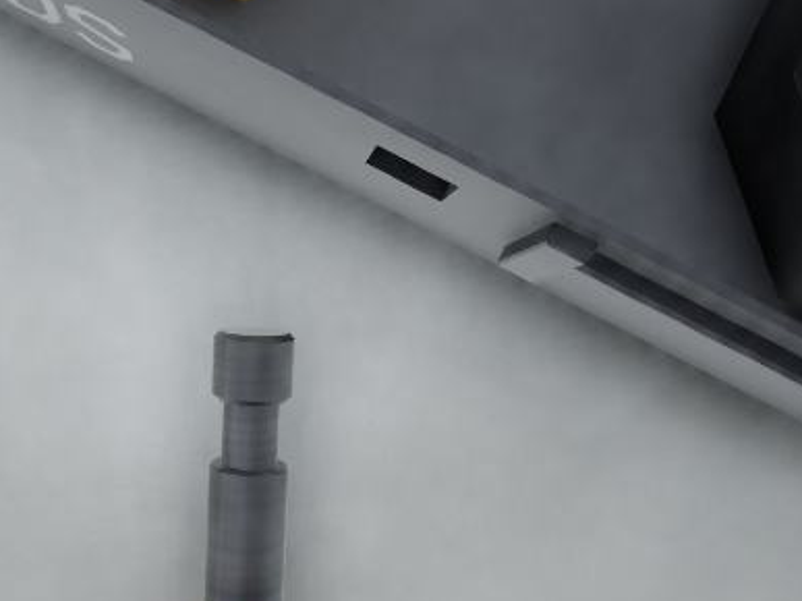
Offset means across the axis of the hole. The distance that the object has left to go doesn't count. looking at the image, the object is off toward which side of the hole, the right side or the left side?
the left side
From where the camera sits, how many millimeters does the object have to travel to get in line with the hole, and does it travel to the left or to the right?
7 mm, to the right
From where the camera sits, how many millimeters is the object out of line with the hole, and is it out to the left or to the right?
7 mm, to the left
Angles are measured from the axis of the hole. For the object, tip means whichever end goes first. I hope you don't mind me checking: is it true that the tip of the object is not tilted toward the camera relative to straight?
No
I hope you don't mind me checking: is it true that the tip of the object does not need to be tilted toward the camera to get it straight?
Yes
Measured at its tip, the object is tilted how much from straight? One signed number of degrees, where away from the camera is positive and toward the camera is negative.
-11°
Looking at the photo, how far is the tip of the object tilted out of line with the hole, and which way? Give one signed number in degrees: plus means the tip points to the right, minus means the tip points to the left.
-24°
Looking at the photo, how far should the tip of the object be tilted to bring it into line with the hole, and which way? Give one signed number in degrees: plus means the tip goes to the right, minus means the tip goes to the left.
24°
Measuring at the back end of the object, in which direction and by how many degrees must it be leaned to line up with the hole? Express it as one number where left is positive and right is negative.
+24°
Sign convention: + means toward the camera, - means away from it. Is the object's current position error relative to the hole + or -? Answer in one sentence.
The error is +.
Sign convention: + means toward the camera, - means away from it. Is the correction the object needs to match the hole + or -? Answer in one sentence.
The correction is -.
